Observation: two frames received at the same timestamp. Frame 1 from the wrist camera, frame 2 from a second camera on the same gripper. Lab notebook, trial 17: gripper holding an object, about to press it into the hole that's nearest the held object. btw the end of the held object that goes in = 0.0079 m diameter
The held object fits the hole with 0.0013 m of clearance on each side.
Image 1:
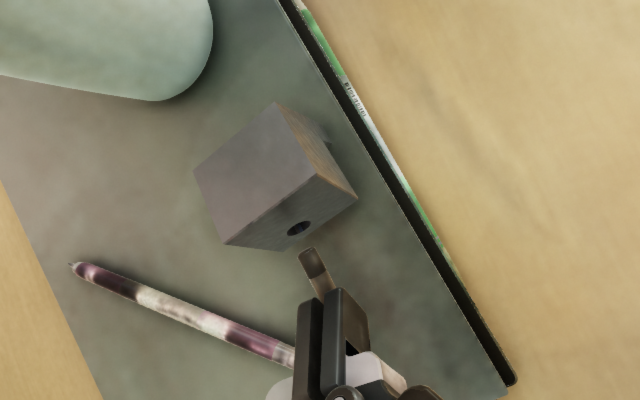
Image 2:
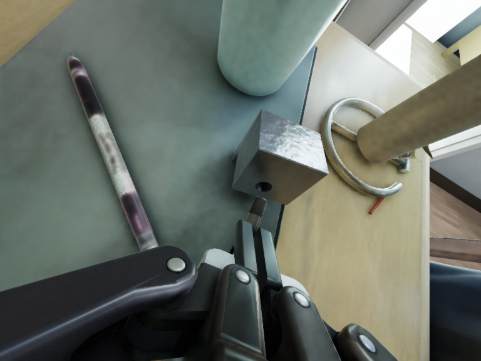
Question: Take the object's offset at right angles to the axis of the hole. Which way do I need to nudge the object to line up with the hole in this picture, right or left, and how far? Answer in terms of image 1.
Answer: Right, 1.8 mm
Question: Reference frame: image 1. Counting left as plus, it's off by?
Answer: 1.8 mm
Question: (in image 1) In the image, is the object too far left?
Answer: Yes
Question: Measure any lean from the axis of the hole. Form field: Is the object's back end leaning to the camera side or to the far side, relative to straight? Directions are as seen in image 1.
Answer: The back end leans 25.1° to the far side.
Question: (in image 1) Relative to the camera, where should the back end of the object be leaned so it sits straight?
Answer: Toward the camera
